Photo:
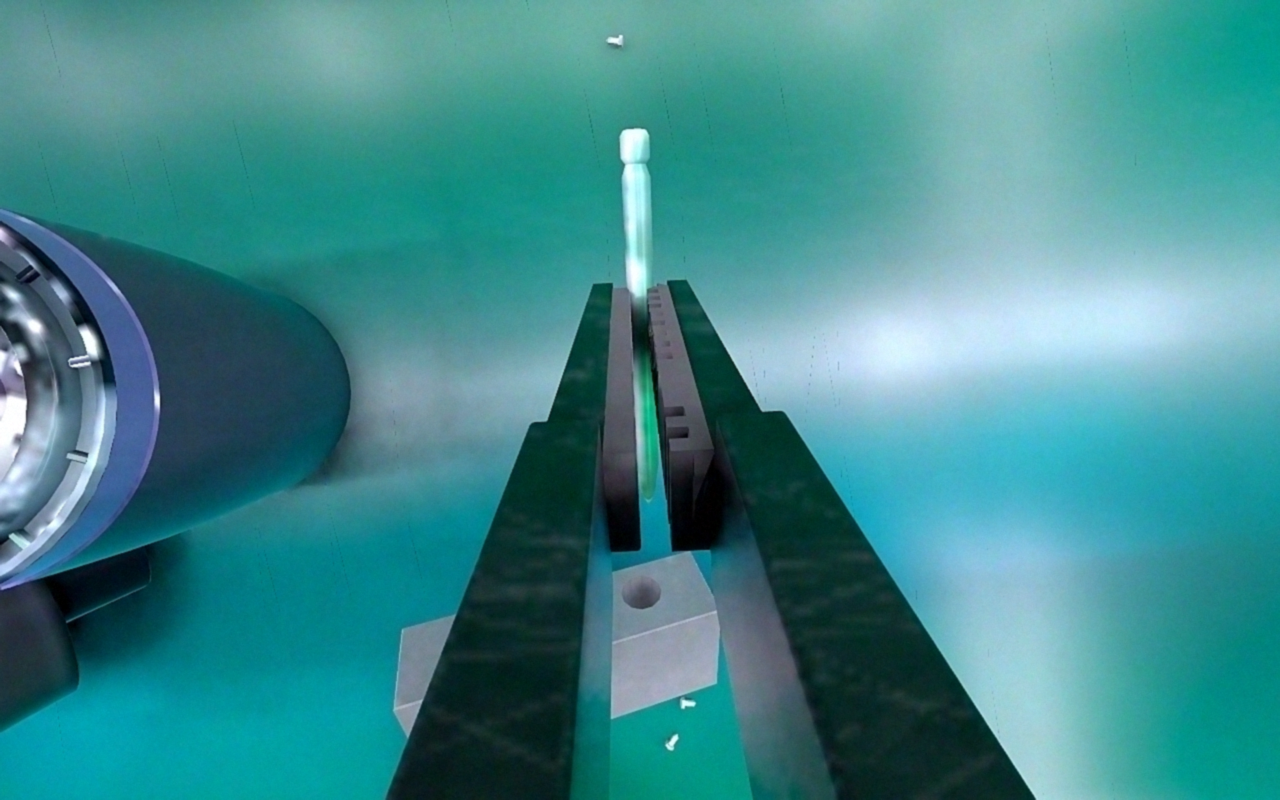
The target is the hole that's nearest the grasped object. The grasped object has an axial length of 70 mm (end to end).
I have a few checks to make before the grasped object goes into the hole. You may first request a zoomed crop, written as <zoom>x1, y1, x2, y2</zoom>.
<zoom>510, 310, 820, 620</zoom>
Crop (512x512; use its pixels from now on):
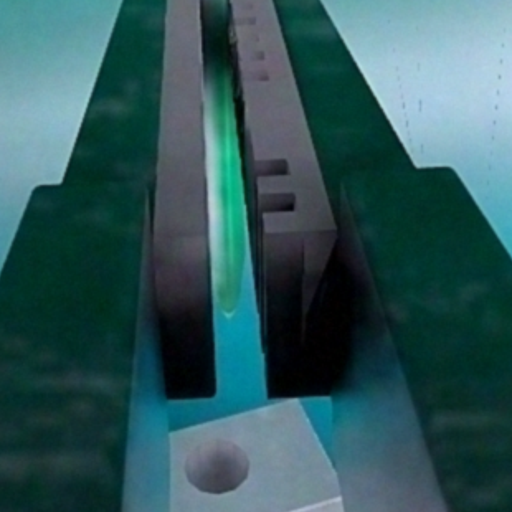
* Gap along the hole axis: 28 mm
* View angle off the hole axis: 39°
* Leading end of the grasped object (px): [229, 321]
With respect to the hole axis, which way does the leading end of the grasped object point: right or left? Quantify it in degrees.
0°
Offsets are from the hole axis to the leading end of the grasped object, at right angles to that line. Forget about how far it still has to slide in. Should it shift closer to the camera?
No
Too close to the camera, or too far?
Too close.
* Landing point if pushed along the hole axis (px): [236, 468]
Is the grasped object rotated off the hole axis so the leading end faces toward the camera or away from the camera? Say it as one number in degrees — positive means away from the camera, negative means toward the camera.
-10
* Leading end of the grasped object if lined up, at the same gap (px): [207, 318]
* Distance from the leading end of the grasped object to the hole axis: 3 mm
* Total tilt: 10°
